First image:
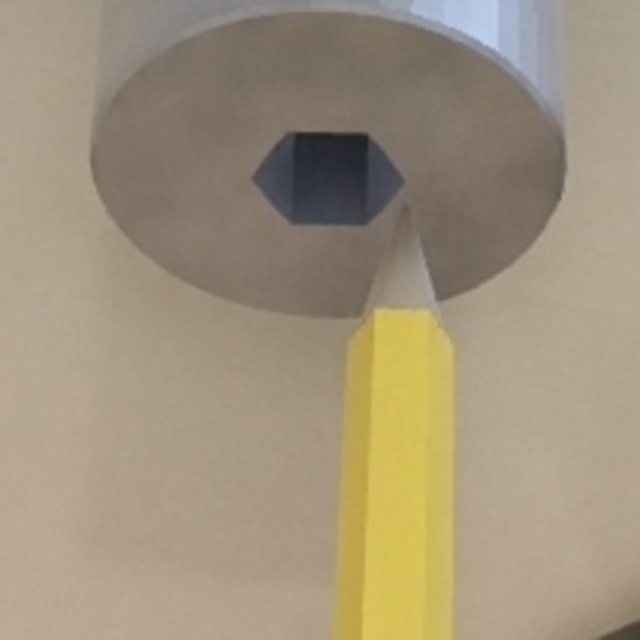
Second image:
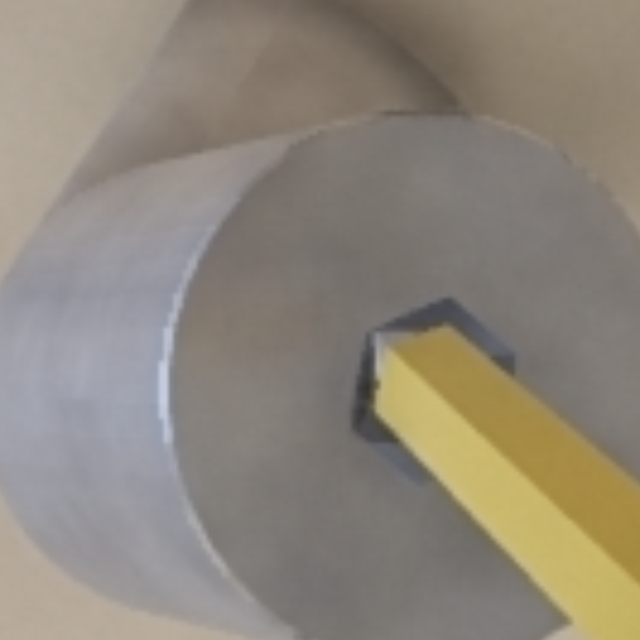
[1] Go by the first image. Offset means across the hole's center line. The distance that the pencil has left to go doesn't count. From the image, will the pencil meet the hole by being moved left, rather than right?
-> Yes

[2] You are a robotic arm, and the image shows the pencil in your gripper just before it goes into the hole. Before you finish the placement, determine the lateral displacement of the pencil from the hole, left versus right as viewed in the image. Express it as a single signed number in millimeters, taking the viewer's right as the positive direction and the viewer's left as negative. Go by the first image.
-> +6.1 mm

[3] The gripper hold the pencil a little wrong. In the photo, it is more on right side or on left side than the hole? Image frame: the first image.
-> Right side

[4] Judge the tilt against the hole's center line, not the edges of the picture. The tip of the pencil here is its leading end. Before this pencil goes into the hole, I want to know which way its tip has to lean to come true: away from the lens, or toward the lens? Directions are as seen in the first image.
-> Toward the lens
